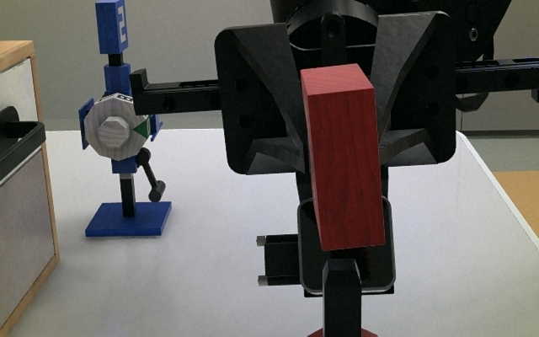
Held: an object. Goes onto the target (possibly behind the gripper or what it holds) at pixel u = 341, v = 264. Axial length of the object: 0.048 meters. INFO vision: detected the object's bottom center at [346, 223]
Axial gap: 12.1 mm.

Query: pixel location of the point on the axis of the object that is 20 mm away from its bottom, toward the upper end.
[341, 164]
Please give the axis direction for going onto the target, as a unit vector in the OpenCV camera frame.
[0.03, 0.95, 0.32]
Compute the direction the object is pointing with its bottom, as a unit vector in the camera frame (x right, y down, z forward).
[0.11, 0.95, 0.30]
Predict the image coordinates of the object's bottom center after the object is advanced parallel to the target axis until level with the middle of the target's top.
[346, 257]
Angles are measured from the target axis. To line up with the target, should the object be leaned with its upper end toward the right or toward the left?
Its upper end should be leaned toward the right.
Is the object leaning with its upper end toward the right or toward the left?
Its upper end is leaning toward the left.
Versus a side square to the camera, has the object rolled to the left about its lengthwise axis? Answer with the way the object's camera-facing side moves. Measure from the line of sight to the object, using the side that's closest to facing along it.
no
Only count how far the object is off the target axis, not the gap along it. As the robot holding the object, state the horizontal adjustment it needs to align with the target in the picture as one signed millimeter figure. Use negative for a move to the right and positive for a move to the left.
+1.7 mm
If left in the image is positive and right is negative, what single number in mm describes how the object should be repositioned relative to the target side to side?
+1.7 mm
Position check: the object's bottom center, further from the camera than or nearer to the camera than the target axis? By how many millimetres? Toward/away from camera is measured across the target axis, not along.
5.3 mm further
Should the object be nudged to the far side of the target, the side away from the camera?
No
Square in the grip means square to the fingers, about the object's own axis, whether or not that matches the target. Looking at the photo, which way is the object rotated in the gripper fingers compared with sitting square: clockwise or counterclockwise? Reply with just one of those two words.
counterclockwise
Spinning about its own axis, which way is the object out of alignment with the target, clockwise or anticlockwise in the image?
It's out anticlockwise.
